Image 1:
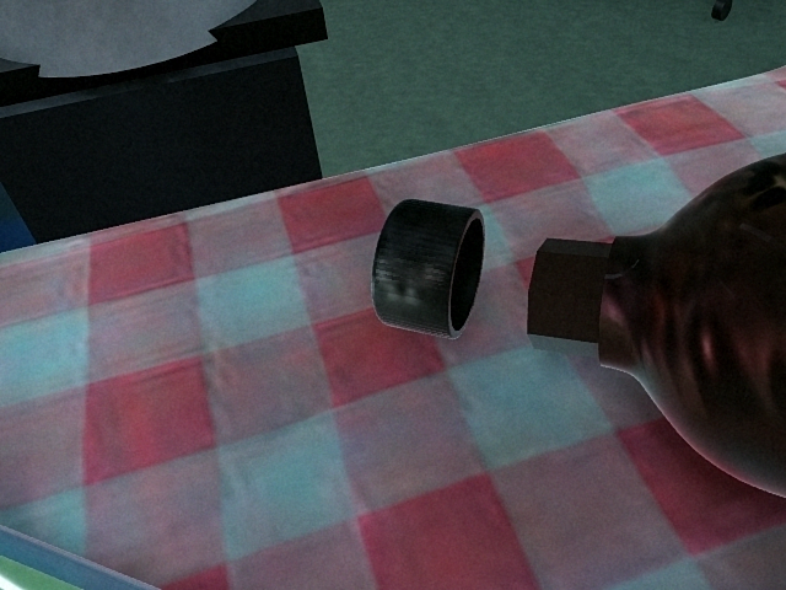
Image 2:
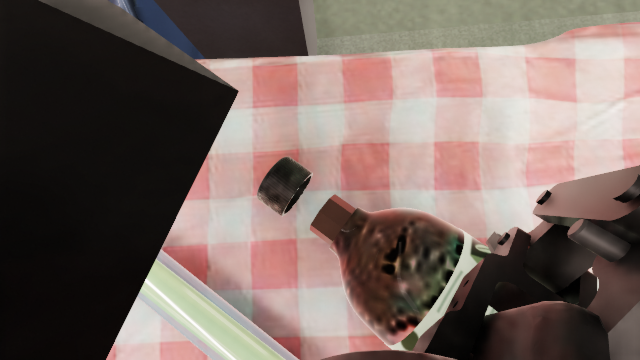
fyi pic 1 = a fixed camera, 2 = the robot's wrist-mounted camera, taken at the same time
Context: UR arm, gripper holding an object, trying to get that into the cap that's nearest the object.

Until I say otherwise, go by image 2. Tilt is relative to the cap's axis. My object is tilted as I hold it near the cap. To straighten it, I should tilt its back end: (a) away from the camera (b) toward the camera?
a

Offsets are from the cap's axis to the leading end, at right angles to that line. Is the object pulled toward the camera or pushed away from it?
pushed

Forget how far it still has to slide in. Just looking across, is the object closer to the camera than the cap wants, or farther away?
farther away
